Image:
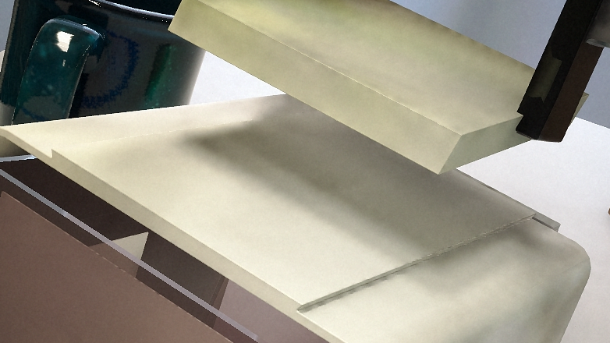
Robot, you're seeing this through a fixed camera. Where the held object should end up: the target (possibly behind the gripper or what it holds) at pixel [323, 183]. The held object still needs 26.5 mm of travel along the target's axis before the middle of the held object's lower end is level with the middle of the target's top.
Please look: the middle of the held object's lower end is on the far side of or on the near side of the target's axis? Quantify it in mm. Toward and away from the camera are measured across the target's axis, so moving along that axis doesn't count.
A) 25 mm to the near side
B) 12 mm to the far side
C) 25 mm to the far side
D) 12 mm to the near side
B
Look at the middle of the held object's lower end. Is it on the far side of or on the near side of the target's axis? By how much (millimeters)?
far side, 12 mm
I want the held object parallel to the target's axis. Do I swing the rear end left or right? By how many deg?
right, 0.5°
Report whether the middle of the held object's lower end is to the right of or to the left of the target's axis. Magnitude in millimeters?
right, 6 mm
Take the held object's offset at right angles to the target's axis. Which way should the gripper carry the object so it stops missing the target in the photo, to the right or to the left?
It should carry it to the left.
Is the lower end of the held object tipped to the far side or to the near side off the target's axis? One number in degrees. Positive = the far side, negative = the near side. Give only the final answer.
0.9
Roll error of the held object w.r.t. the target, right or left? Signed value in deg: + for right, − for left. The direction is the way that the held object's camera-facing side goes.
2.4
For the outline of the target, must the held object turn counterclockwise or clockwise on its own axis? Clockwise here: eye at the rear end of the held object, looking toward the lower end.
clockwise
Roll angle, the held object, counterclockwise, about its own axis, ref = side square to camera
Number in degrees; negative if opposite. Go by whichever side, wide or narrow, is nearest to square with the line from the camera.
-25.6
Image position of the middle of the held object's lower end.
(382, 81)
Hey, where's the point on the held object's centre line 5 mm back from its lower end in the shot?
(388, 63)
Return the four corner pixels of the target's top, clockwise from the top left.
(48, 145), (336, 104), (538, 212), (303, 306)
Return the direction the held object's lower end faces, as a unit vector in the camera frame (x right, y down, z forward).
[-0.31, 0.87, 0.37]
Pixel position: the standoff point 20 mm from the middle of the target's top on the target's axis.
(347, 110)
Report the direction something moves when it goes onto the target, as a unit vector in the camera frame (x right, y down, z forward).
[-0.32, 0.88, 0.36]
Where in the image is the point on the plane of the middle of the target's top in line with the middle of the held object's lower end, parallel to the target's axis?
(349, 175)
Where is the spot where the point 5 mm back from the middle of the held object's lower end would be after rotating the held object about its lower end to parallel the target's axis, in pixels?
(388, 63)
